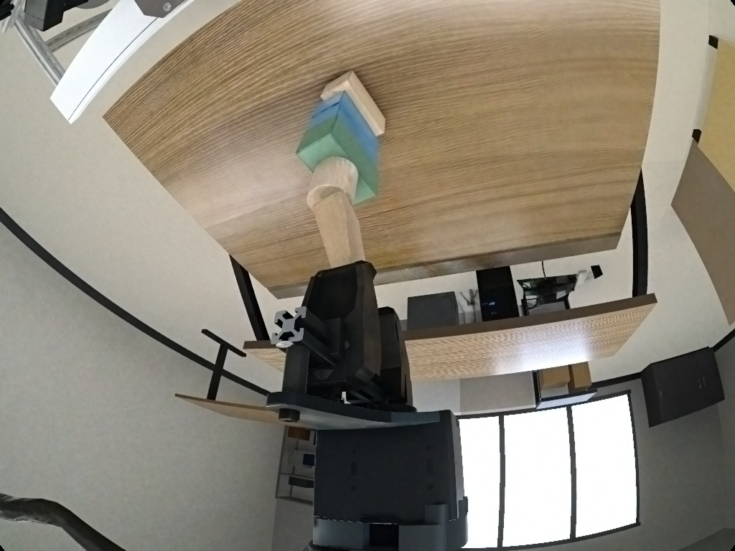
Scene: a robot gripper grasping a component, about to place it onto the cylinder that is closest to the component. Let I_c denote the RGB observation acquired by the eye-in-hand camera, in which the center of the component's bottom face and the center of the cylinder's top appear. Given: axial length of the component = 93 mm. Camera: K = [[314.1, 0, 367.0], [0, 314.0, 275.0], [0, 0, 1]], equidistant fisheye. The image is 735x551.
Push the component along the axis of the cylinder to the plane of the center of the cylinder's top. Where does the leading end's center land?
(338, 203)

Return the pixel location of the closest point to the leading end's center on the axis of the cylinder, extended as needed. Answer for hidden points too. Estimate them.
(327, 211)

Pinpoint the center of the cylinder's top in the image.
(329, 203)

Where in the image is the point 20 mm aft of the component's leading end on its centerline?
(342, 232)

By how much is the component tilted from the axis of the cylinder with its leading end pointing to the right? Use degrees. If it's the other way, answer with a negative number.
-15

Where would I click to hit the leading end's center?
(337, 211)

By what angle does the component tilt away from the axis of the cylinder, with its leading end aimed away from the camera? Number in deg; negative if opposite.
11

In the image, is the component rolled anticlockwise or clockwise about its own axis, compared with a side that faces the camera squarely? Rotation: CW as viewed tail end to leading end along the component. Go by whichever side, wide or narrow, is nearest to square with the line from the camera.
anticlockwise

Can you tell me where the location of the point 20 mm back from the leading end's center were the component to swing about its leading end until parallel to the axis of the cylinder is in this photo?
(332, 236)

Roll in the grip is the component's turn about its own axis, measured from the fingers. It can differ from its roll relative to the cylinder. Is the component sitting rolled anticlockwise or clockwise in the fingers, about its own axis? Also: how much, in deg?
3° clockwise

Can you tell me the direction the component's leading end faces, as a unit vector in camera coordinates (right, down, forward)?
[-0.22, -0.73, 0.65]
